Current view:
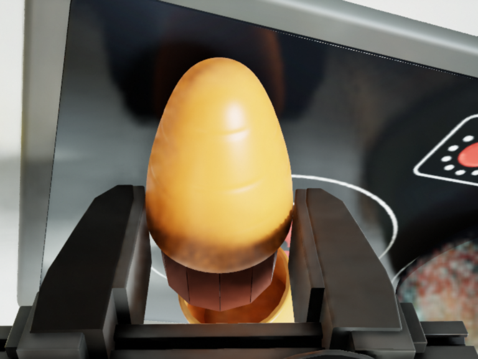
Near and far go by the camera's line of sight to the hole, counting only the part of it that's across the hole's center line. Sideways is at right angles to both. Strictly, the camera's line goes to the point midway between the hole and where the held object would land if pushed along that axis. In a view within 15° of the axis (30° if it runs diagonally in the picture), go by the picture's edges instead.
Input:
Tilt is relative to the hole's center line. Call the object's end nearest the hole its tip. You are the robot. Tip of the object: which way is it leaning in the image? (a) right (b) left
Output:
b
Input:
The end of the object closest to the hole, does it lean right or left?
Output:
It leans left.
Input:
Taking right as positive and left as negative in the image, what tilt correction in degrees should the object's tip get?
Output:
13.2°
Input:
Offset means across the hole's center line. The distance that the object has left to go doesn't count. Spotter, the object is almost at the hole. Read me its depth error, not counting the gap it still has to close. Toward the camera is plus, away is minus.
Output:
+3.8 mm
